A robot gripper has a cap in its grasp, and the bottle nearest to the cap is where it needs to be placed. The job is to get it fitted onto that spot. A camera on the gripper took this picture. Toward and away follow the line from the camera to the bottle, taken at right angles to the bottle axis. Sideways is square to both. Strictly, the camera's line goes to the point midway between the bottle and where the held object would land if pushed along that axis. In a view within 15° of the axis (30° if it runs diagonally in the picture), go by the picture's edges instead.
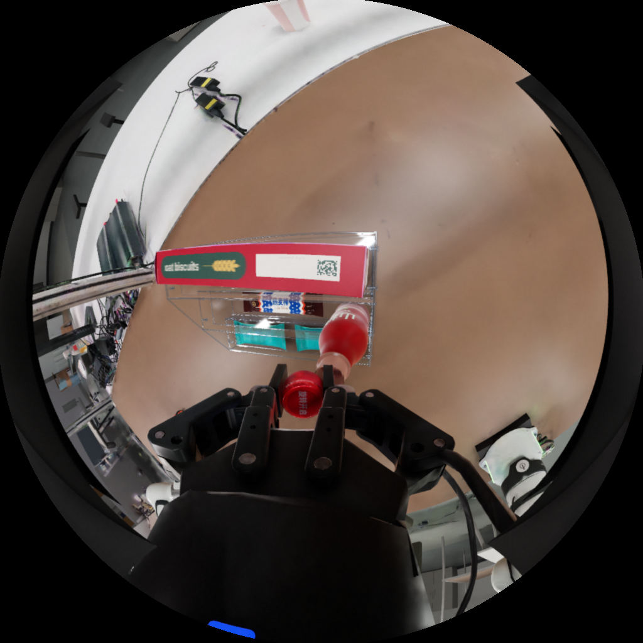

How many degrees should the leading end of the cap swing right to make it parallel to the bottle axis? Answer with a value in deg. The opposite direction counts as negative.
12
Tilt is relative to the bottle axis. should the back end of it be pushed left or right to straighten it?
left
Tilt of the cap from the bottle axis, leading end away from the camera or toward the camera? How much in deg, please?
9° away
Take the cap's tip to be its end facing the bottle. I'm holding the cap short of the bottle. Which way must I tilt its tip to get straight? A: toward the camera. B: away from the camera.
A
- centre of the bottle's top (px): [329, 378]
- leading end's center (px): [304, 387]
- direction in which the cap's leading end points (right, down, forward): [-0.02, -0.23, 0.97]
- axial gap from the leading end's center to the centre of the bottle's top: 19.1 mm
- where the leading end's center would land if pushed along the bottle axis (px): [311, 374]
